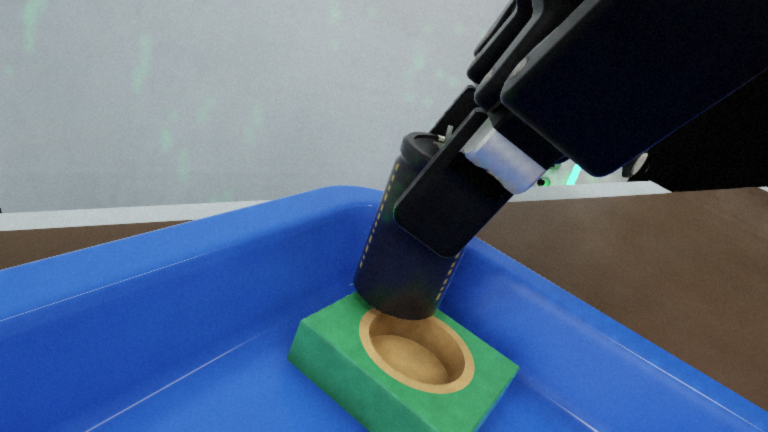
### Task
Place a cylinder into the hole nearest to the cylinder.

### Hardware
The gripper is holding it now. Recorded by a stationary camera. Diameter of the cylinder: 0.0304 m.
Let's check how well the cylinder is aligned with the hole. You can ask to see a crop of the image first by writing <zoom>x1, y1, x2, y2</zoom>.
<zoom>300, 202, 530, 432</zoom>
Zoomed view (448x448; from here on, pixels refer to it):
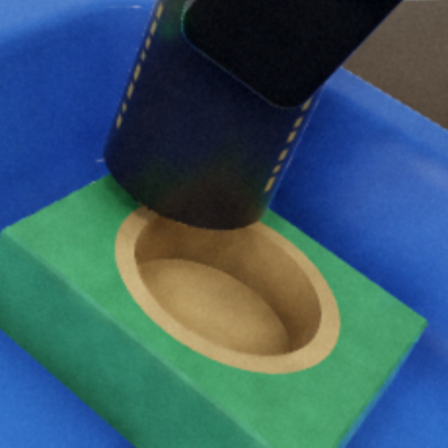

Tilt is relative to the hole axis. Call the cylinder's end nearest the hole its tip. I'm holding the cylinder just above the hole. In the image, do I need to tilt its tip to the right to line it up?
No

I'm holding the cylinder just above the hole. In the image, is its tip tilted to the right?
Yes

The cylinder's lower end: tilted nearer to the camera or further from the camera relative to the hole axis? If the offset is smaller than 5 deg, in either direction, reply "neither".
neither

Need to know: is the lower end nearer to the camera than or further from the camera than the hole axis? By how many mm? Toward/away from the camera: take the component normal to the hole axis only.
Further, 16.7 mm

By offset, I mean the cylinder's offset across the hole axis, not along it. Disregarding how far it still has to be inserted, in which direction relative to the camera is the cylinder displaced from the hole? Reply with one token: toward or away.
away

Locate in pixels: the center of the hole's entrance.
x=228, y=278

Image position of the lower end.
x=185, y=175

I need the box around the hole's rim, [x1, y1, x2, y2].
[134, 211, 320, 355]

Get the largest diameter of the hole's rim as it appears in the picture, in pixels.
203 px

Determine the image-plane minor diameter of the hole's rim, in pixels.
119 px

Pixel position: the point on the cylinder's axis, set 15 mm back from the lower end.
x=214, y=104

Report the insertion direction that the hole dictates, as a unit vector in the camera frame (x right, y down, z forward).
[-0.34, 0.84, 0.41]

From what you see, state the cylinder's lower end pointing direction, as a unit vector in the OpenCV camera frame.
[-0.32, 0.85, 0.42]

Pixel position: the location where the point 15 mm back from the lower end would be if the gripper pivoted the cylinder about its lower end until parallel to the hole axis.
x=217, y=104

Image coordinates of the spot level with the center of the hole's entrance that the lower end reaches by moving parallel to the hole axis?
x=178, y=189

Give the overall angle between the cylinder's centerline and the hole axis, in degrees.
2 deg
